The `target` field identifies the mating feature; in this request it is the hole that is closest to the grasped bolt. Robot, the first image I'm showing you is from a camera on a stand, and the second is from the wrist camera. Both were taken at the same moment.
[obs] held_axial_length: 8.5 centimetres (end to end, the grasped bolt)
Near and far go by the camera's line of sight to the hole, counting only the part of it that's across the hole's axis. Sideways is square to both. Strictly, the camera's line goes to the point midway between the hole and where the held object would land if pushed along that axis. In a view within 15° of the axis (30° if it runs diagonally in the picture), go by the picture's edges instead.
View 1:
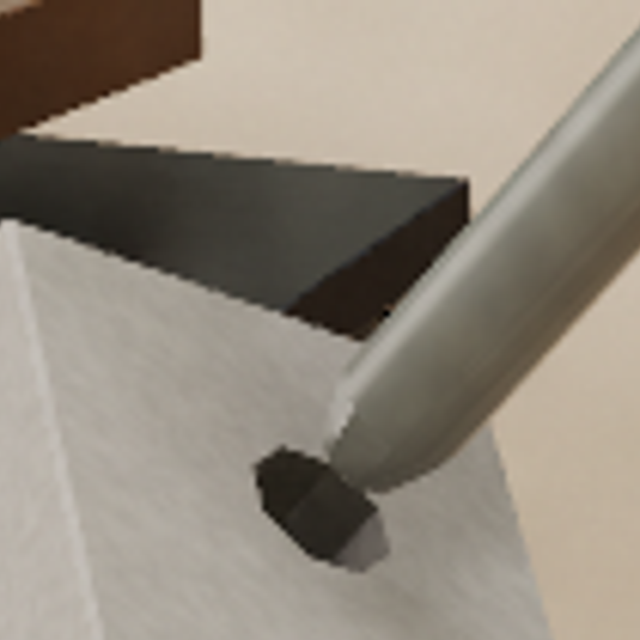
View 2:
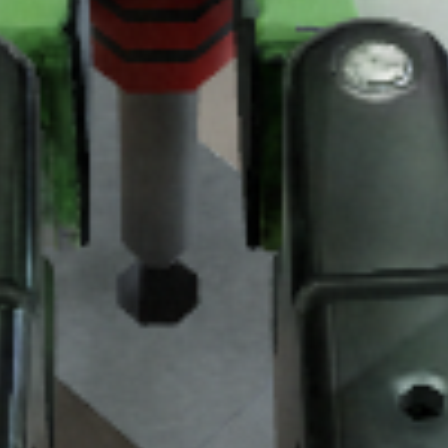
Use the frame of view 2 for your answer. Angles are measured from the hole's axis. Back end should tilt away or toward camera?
toward
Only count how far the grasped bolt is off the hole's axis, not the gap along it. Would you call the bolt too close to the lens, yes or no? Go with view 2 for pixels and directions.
No
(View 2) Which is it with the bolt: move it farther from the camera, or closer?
Move it closer to the camera, 2 mm.
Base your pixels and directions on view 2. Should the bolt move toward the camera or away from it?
toward
